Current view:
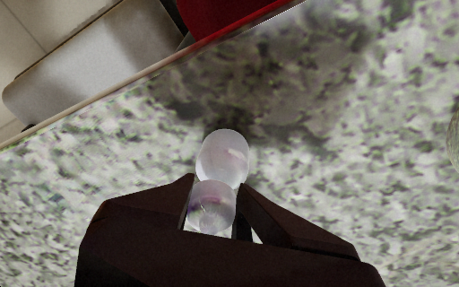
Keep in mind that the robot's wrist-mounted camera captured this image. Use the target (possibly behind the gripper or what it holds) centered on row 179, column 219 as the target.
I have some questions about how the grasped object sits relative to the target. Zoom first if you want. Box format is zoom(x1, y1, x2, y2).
zoom(140, 120, 280, 260)
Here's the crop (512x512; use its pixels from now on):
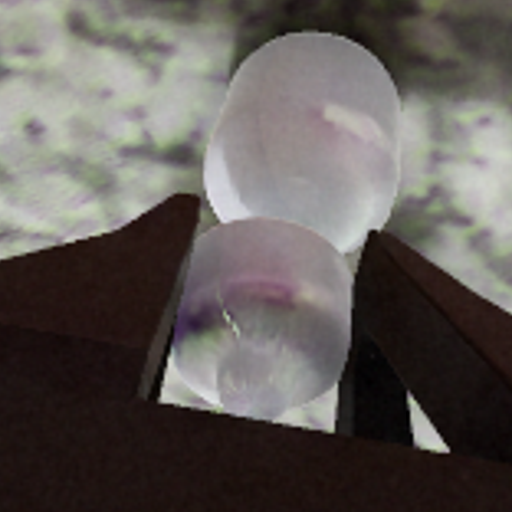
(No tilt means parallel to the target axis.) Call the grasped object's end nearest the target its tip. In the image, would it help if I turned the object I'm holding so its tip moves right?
Yes
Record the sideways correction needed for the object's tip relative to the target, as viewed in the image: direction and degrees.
Right, 4.6°
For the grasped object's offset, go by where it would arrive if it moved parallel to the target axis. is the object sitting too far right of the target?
no
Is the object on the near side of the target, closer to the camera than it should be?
Yes
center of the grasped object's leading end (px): [265, 281]
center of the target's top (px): [293, 216]
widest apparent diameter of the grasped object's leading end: 177 px
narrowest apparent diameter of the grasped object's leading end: 130 px
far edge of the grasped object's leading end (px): [252, 343]
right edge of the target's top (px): [350, 227]
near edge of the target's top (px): [302, 170]
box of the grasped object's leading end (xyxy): [176, 213, 353, 343]
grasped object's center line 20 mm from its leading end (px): [254, 399]
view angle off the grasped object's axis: 43.1°
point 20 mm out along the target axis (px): [274, 310]
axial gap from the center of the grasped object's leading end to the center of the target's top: 22.5 mm
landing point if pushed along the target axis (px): [287, 175]
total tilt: 4.6°
